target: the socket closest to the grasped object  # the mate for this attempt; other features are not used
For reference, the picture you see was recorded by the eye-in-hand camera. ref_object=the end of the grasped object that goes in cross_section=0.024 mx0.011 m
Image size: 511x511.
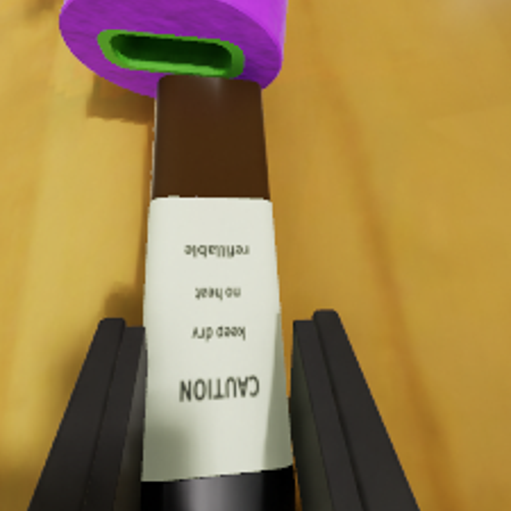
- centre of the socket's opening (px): (171, 55)
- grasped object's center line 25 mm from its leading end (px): (210, 196)
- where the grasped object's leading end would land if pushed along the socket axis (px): (211, 75)
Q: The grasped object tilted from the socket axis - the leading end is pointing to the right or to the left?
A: left
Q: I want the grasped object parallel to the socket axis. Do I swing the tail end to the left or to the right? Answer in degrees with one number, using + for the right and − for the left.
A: -8.5
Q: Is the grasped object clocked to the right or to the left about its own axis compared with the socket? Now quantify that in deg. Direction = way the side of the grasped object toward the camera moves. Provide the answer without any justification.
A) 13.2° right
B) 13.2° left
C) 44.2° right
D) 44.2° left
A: A
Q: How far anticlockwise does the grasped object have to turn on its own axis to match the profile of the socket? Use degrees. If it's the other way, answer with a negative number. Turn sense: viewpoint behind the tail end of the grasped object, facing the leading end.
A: 13.2
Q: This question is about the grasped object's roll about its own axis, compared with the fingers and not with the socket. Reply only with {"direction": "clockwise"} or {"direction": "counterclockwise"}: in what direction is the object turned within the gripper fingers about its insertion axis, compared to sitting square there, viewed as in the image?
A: {"direction": "clockwise"}
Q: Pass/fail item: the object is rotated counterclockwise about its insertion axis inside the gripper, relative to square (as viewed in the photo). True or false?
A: False
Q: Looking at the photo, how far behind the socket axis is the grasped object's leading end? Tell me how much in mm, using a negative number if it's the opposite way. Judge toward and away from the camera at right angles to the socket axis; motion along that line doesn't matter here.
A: 5.6
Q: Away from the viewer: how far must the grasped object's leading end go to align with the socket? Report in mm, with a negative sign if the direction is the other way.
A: -5.6
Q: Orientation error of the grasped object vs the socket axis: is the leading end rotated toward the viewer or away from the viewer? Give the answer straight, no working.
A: away
